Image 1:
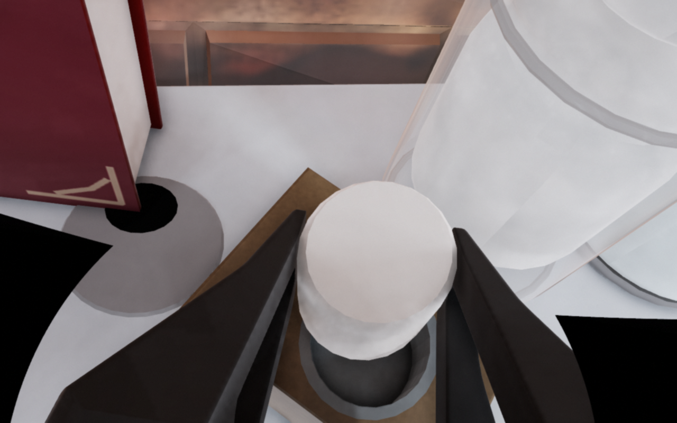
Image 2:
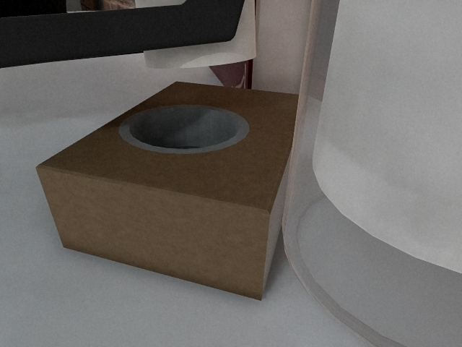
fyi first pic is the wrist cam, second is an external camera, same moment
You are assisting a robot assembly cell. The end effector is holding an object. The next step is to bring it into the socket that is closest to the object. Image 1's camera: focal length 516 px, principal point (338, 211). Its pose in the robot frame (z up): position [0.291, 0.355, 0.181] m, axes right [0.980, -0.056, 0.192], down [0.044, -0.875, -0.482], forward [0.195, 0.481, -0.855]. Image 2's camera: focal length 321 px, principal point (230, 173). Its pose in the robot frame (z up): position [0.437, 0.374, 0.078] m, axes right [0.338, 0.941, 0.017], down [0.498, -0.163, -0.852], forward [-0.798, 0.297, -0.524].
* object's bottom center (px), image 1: (365, 289)
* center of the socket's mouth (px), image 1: (371, 339)
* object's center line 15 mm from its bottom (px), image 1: (371, 270)
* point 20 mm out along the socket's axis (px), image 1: (390, 319)
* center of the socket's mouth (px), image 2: (185, 125)
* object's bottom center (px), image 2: (200, 60)
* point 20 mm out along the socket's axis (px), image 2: (181, 67)
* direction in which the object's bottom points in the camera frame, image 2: [0.08, 0.90, 0.43]
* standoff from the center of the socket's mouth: 2.03 cm
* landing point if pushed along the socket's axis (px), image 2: (202, 116)
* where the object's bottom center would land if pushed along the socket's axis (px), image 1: (349, 313)

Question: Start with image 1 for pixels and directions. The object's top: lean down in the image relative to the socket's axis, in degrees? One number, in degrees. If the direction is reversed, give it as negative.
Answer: 3

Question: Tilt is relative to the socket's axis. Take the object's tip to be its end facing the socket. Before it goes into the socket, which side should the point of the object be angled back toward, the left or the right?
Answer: It should be angled back toward the left.

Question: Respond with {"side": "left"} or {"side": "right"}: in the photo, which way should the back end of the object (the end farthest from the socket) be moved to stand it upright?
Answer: {"side": "right"}

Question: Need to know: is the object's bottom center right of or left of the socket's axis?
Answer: left

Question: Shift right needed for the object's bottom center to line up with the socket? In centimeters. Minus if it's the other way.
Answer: 0.67

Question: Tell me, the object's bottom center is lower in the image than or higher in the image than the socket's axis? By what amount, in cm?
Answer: 0.78 cm higher

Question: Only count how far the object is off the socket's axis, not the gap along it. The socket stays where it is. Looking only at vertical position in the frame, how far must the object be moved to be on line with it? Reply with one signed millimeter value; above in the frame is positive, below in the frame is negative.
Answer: -7.8 mm
